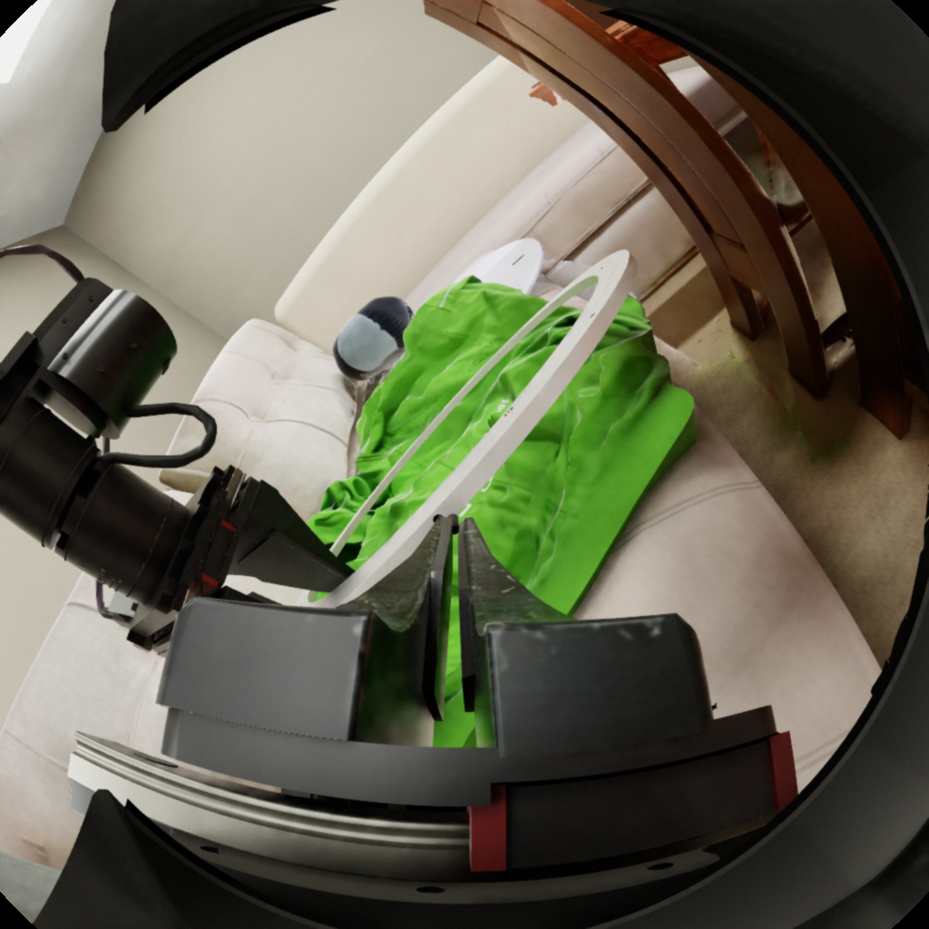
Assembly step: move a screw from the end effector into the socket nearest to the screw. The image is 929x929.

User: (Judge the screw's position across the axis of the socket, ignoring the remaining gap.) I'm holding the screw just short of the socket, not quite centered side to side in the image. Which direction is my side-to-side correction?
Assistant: Leftward.

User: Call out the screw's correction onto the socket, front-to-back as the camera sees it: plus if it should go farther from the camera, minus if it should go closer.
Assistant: +2.9 mm

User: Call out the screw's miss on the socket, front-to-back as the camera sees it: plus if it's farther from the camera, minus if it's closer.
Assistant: -2.9 mm

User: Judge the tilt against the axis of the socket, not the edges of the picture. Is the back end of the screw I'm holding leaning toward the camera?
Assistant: No.
